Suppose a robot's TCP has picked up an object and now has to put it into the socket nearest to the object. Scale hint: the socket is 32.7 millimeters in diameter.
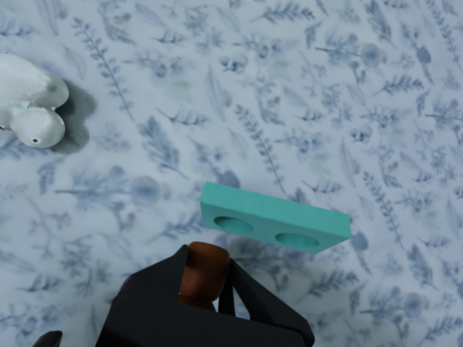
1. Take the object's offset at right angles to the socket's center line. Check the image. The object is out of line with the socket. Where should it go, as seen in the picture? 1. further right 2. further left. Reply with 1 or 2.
1

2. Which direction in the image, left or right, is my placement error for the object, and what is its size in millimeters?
Left, 13 mm
